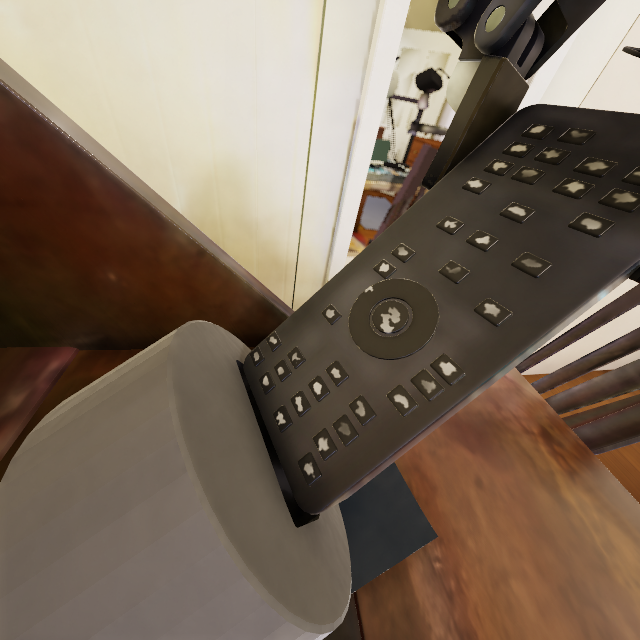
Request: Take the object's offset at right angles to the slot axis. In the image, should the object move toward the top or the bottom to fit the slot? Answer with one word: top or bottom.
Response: top

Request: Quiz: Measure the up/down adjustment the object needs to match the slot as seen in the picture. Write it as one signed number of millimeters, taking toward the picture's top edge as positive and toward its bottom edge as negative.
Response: +0.6 mm

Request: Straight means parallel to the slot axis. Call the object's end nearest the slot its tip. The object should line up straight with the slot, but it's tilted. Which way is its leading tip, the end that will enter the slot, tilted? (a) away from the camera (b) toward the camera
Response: a

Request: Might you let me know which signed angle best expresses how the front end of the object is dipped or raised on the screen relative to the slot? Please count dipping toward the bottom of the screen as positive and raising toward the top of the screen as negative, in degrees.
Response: +5°

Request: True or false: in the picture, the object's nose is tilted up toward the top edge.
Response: False
